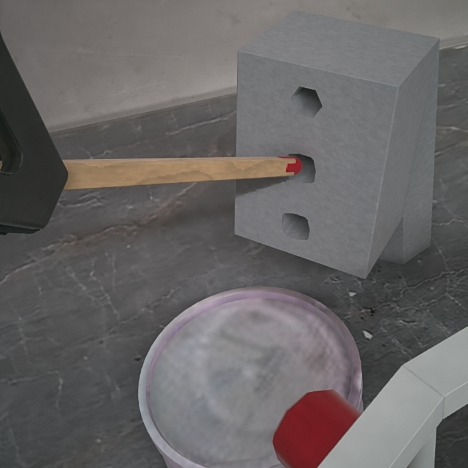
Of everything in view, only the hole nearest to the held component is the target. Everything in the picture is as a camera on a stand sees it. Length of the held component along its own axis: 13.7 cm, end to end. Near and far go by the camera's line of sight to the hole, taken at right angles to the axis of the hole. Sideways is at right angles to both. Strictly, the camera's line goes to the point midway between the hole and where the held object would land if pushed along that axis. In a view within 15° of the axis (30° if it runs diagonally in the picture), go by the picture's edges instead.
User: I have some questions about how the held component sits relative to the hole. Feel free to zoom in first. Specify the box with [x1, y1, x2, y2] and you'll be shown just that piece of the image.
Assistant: [220, 110, 350, 240]
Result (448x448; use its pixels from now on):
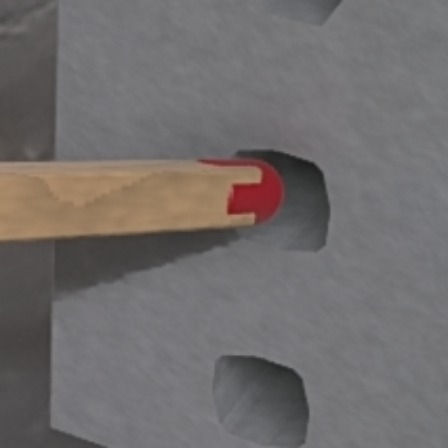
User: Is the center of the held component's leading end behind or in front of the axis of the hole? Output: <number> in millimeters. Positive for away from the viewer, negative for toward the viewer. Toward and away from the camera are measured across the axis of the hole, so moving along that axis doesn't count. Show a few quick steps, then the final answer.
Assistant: Leading end at (266, 191), hole at (277, 201)
Gap along the axis ≈ 1.5 mm
Pushed straight in, it lands at (271, 185)
Its miss has a component of 7.6 px toward the viewer
Scale that way ≈ 7.27 px/mm
Offset = 7.6 / 7.27 = 1.0 mm
Answer: -1.0
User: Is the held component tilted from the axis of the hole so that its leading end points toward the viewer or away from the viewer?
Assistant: away
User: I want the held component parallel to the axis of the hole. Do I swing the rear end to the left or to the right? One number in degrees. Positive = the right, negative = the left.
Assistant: 20
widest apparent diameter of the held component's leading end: 53 px
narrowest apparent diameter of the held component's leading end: 46 px
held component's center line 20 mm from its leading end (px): (171, 195)
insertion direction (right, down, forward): [0.48, -0.52, 0.70]
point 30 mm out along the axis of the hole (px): (155, 336)
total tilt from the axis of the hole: 26°
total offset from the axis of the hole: 2.0 mm
